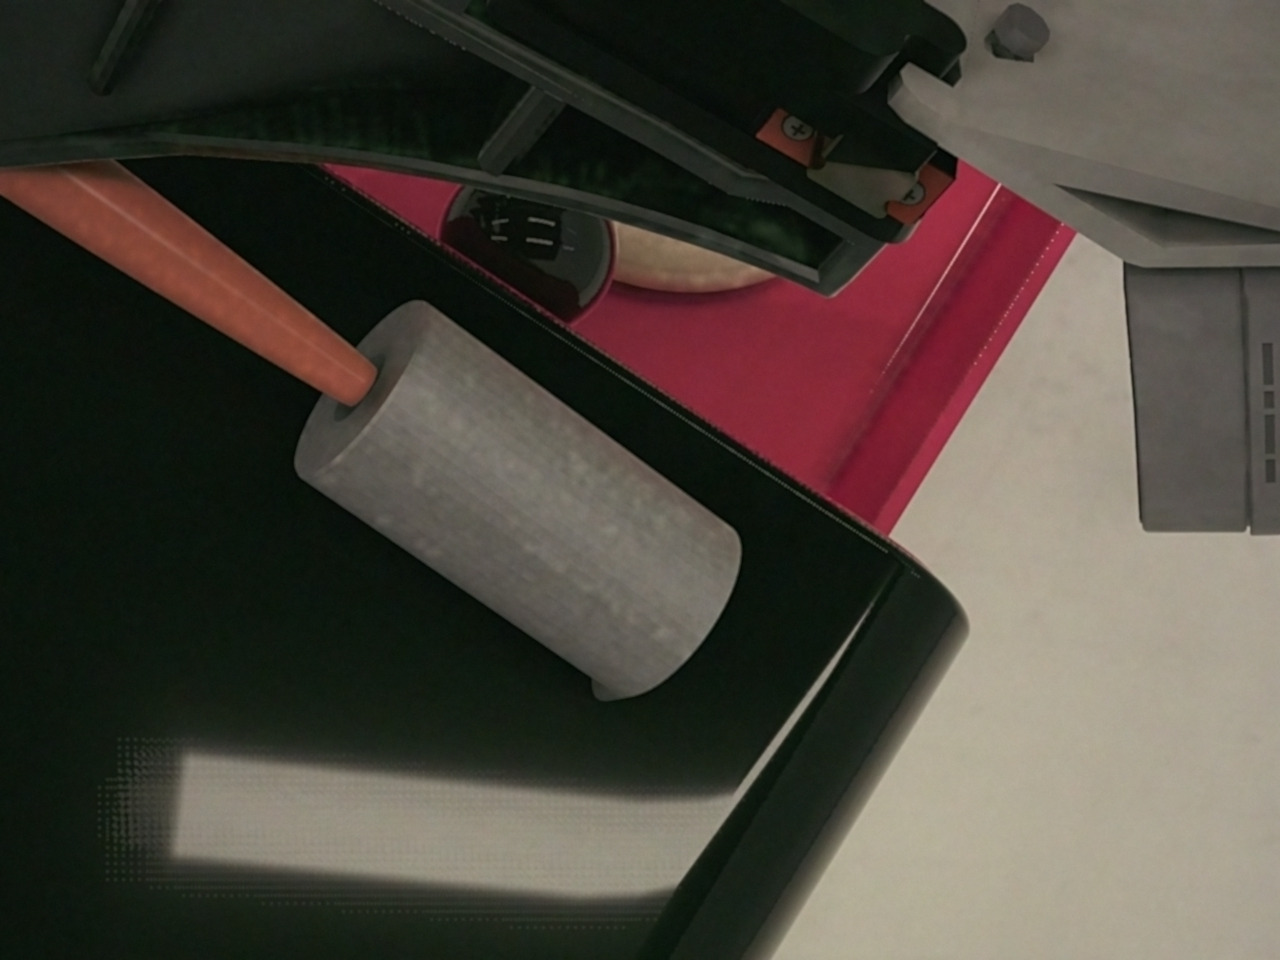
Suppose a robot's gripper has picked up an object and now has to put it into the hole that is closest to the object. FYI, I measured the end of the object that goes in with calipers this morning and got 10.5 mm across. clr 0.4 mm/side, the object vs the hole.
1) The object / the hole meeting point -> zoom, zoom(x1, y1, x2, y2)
zoom(110, 160, 480, 530)
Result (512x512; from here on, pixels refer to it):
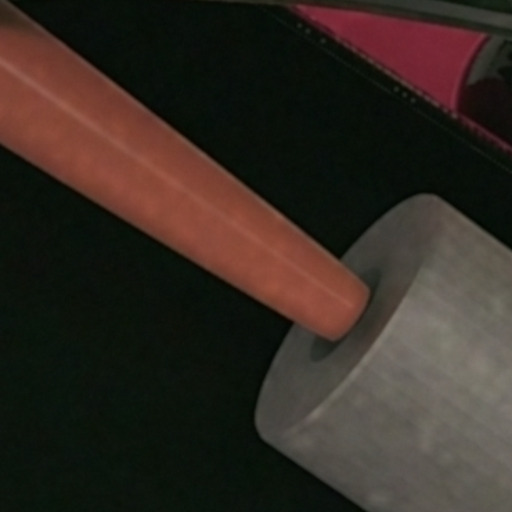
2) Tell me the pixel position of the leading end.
(357,319)
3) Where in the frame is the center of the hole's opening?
(345,314)
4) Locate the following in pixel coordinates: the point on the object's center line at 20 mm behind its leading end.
(187,200)
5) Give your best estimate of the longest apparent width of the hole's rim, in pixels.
116
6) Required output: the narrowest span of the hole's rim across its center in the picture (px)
30
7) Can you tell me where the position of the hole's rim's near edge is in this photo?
(358,323)
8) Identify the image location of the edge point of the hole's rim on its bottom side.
(311,361)
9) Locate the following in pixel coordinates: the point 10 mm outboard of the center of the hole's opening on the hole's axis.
(264,256)
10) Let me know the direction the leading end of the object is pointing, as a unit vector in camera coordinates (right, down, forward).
[0.76, 0.54, 0.36]
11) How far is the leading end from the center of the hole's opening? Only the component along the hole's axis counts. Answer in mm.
1.0 mm
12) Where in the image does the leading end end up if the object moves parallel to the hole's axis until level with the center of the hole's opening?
(365,325)
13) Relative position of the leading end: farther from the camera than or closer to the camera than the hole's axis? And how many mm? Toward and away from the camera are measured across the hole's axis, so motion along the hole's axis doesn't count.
8.4 mm closer
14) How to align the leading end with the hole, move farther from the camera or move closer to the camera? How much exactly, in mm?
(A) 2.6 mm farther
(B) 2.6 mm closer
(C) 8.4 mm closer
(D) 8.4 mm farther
D
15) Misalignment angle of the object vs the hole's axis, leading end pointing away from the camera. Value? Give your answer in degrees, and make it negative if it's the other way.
-1
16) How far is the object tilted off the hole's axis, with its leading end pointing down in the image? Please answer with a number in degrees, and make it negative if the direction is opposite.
-1
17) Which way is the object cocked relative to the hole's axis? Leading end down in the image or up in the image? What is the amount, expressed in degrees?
1° up
